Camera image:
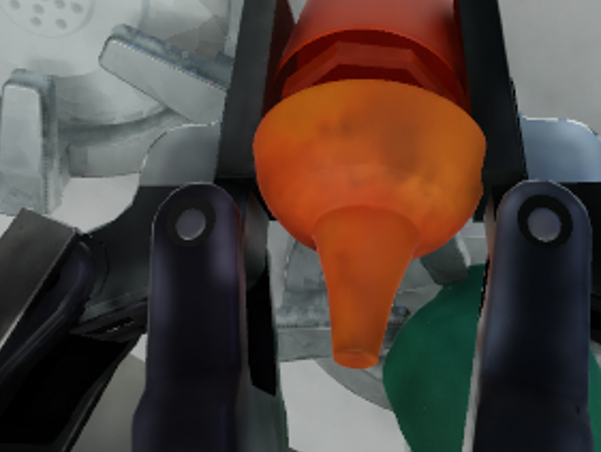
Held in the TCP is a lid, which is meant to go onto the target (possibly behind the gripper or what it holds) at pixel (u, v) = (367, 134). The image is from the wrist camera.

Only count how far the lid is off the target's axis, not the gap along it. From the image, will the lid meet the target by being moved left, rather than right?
Yes
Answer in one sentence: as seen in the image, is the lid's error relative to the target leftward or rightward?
Its error is rightward.
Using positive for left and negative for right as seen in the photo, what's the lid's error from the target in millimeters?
-1 mm
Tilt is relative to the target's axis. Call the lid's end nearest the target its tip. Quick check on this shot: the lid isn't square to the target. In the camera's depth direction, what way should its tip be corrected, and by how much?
Away from the camera, 16°
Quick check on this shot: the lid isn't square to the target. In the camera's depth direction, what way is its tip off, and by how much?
Toward the camera, 16°
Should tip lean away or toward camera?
away
